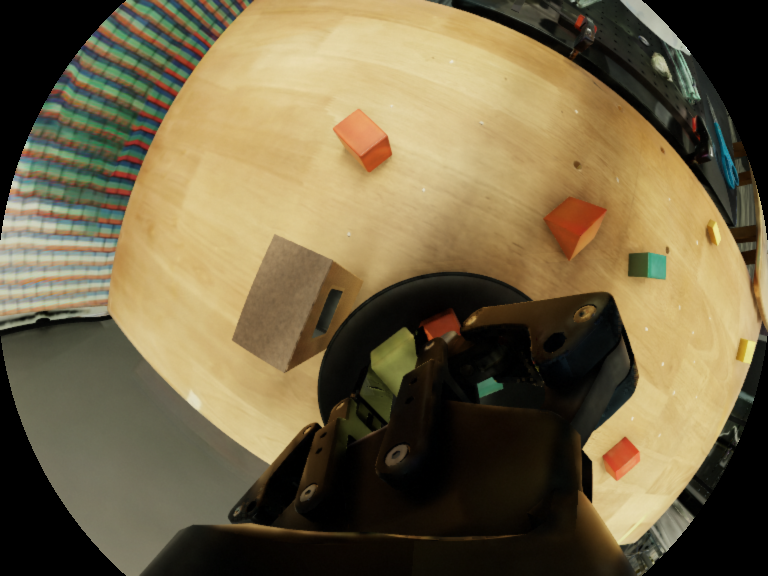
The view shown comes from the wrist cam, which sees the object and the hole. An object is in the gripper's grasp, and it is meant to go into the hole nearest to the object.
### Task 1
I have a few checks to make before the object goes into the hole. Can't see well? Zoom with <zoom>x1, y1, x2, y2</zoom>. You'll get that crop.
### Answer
<zoom>280, 210, 460, 390</zoom>
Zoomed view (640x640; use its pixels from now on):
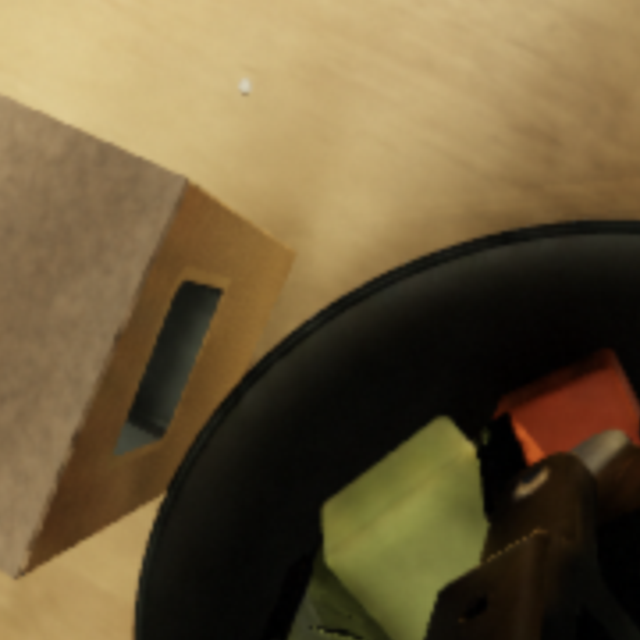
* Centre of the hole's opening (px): (171, 368)
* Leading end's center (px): (385, 480)
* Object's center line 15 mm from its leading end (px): (444, 546)
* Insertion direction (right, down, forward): [-0.91, -0.41, 0.08]
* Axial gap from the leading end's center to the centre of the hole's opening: 39.0 mm
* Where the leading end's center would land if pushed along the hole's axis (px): (167, 376)
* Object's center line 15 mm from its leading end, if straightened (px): (471, 518)
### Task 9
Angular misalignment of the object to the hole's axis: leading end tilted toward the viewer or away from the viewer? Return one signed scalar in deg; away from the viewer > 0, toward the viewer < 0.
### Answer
-14
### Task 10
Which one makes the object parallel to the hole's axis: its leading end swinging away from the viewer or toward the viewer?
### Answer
Away
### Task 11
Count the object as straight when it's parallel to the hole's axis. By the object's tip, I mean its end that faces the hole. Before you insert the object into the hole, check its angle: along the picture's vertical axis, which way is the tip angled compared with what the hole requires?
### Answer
Up
